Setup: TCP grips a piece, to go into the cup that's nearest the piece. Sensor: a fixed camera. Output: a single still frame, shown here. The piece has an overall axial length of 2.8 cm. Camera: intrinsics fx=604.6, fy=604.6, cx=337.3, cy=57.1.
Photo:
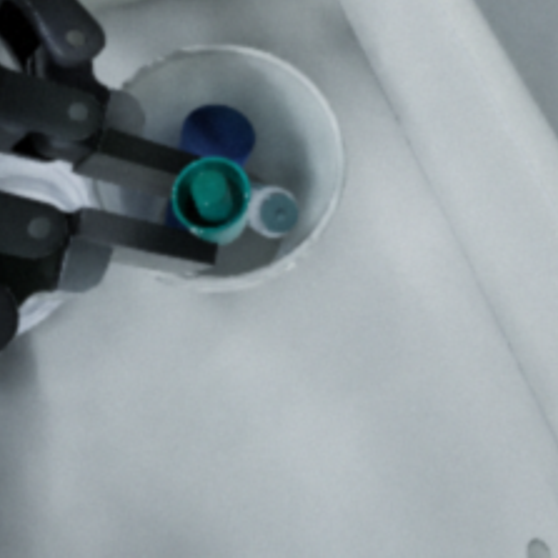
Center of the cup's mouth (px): (220, 153)
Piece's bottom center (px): (219, 217)
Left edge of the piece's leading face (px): (191, 219)
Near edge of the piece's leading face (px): (220, 245)
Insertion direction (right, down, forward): [-0.16, 0.48, 0.86]

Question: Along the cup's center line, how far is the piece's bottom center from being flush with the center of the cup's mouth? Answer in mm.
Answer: Can't tell exactly from this far: roughly 16 to 39 mm. A closer look would settle it.
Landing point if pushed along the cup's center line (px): (220, 244)

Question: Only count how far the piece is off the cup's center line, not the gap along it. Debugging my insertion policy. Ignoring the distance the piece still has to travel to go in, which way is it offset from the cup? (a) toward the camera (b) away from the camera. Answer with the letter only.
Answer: a

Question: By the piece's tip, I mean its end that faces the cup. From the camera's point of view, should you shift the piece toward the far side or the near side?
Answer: The far side

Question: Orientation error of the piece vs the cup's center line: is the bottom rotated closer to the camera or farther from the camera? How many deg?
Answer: Closer, 1°
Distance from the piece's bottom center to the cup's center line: 31.4 mm
